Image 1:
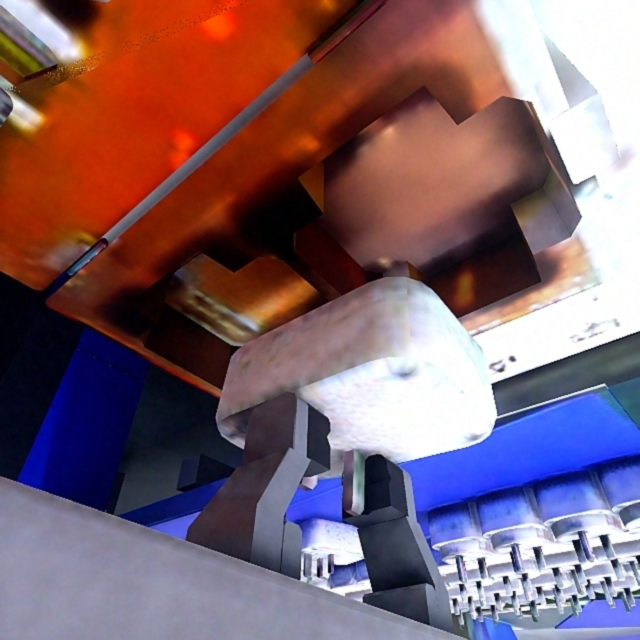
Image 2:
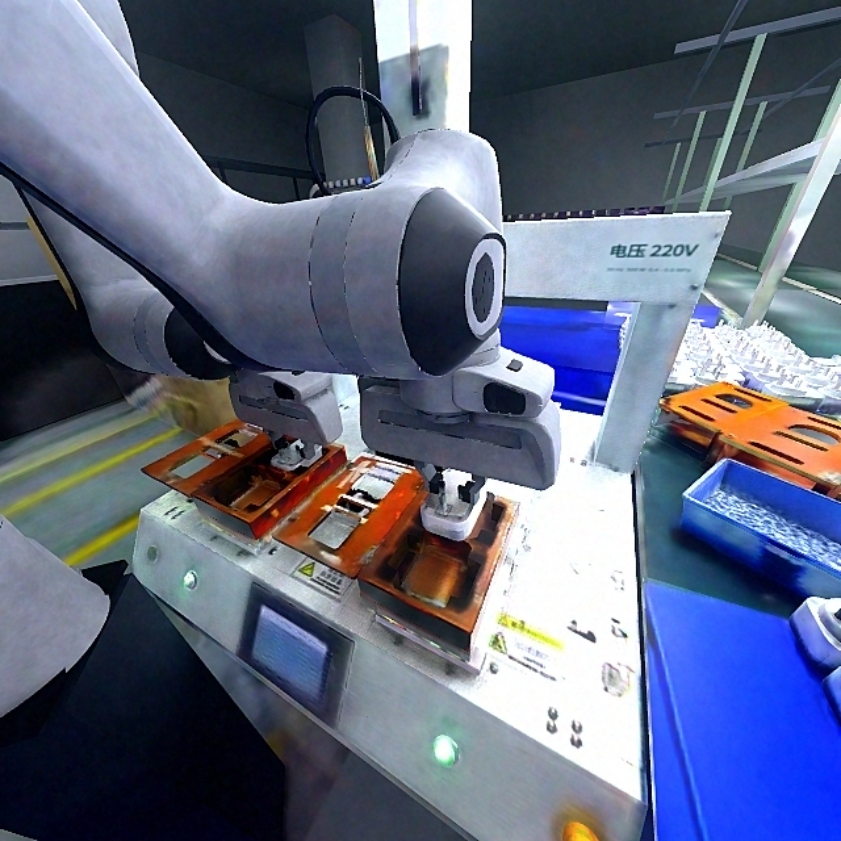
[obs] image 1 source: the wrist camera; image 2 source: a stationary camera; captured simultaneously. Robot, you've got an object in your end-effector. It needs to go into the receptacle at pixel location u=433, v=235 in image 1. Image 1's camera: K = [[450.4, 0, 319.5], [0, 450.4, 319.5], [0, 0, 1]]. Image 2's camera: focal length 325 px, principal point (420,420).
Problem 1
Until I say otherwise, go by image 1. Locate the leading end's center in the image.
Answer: (351,354)
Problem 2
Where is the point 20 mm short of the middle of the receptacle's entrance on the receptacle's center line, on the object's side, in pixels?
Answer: (443,275)
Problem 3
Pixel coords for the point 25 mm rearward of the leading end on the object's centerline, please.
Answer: (349,419)
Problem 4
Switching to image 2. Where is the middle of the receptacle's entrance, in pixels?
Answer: (464,507)
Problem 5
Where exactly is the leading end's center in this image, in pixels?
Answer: (455,511)
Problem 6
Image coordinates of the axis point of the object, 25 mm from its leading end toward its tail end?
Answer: (454,495)
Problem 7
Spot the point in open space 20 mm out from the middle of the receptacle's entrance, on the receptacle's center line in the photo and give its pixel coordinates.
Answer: (464,496)
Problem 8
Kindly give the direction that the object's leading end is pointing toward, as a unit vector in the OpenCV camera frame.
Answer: [0.11, 0.84, 0.53]
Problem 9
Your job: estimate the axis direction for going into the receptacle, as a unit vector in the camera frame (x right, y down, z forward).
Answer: [0.04, 0.86, 0.51]
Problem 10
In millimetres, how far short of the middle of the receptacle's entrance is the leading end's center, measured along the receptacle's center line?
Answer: 31.4 mm
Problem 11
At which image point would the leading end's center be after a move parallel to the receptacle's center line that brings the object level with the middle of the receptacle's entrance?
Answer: (455,530)
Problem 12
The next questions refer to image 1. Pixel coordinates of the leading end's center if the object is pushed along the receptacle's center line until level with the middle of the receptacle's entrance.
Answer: (348,289)
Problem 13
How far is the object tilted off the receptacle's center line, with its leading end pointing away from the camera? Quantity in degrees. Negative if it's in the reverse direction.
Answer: +1
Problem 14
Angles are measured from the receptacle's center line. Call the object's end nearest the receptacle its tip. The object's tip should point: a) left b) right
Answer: a
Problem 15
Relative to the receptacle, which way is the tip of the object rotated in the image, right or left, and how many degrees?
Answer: Right, 4 degrees
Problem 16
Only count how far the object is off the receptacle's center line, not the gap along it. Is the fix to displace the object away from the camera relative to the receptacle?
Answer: No
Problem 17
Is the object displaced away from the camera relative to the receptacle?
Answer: Yes
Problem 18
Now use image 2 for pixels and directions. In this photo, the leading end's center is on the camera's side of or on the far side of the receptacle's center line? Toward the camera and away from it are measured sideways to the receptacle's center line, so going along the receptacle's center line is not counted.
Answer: camera's side
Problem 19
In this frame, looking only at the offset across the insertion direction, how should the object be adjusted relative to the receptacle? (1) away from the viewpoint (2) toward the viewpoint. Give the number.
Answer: 1
